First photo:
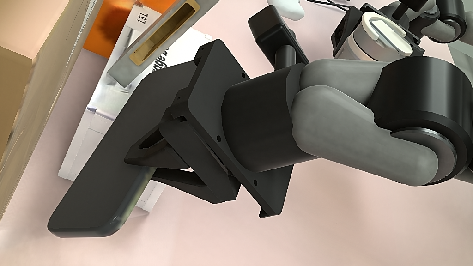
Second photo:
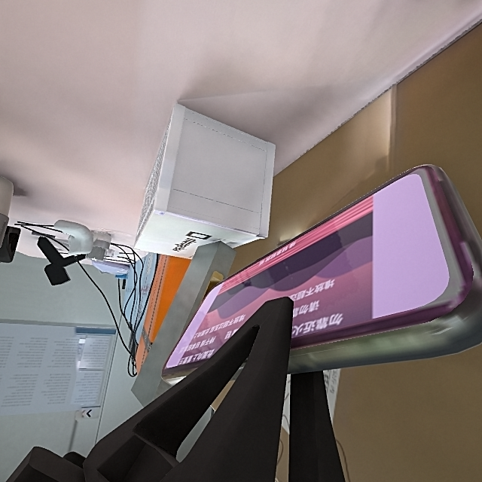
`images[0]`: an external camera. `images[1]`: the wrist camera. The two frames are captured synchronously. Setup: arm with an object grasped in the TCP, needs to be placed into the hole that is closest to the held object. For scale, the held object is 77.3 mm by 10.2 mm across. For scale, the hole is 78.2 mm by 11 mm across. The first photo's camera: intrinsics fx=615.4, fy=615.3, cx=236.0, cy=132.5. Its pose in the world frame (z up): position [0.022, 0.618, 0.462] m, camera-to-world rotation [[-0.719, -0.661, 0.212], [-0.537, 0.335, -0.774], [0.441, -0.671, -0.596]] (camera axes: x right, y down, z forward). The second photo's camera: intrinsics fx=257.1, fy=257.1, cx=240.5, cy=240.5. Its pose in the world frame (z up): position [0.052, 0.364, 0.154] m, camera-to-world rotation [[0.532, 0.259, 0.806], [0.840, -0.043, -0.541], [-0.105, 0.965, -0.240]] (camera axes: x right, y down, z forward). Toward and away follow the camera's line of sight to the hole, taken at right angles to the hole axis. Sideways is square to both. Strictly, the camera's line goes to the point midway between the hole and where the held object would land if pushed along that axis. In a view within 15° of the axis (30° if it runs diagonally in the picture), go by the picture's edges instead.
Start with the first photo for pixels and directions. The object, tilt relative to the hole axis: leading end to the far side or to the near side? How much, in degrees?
18 deg to the near side

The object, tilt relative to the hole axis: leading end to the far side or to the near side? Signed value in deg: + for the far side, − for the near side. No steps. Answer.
-18

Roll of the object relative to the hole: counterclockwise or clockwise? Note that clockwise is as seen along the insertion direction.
Clockwise

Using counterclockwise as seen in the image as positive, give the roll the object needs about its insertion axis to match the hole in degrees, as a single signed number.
16
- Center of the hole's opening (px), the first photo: (163, 33)
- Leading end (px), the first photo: (180, 67)
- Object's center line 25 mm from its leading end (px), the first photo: (167, 88)
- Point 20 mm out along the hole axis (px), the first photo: (155, 43)
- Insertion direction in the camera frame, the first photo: [0.24, -0.55, 0.80]
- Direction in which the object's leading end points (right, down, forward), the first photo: [0.37, -0.74, 0.57]
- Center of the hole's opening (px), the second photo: (201, 317)
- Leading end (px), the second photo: (191, 330)
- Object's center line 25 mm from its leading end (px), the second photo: (208, 323)
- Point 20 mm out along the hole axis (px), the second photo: (211, 319)
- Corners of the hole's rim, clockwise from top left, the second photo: (212, 276), (221, 280), (188, 363), (177, 359)
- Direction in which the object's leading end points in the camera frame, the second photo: [-0.59, 0.43, 0.68]
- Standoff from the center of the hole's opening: 43.5 mm
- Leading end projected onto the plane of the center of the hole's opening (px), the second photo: (168, 323)
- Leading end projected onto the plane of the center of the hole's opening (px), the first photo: (195, 44)

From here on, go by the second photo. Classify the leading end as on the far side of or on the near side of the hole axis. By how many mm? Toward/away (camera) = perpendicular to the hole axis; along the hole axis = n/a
28.1 mm to the near side

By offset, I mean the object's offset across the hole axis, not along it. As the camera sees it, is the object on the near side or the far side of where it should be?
the near side
